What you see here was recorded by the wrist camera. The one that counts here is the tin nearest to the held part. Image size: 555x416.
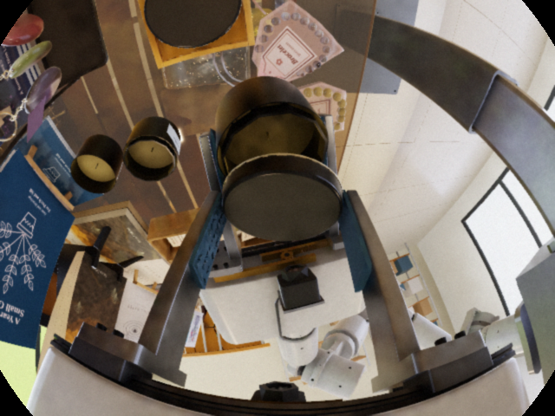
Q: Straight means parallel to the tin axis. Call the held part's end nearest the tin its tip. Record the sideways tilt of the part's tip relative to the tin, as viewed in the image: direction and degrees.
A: Right, 15°

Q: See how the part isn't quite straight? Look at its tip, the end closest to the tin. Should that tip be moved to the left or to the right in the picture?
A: Left

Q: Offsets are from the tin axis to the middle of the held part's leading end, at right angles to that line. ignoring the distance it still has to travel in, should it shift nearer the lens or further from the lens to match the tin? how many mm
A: nearer the lens, 16.9 mm
